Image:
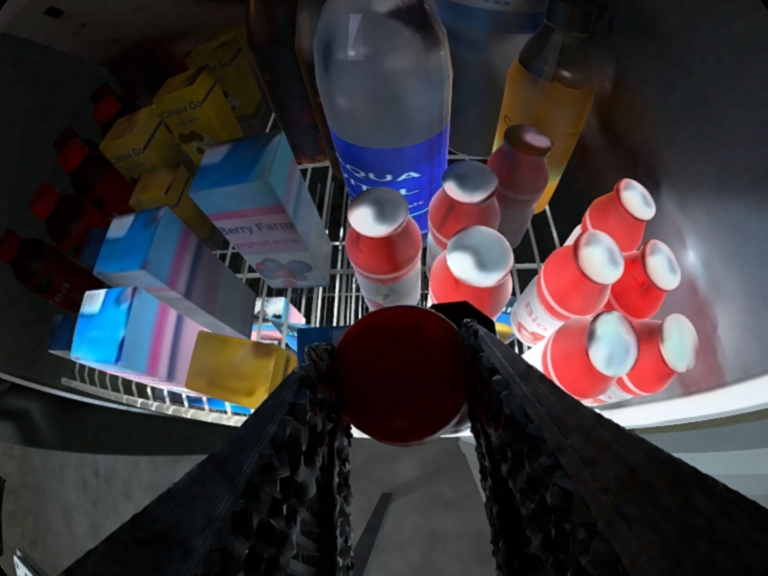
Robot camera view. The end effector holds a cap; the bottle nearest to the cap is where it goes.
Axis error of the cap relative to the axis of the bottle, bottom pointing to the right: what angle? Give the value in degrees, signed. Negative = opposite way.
2.1
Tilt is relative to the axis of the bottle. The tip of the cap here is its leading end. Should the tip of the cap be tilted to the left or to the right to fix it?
The tip should be tilted to the left.
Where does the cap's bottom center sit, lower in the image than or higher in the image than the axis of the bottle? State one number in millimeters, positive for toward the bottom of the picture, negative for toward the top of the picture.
10.9
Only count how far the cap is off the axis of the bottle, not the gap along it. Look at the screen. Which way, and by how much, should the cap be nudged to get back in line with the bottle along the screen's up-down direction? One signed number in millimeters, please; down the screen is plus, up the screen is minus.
-10.9 mm
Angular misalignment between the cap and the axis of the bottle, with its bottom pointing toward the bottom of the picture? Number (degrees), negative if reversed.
2.9
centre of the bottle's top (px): x=454, y=342
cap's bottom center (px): x=405, y=383
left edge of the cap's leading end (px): x=342, y=384
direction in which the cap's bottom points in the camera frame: [0.13, 0.45, 0.89]
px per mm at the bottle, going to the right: 3.8
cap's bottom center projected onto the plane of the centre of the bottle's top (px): x=405, y=385
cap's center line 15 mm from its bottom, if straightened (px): x=403, y=374
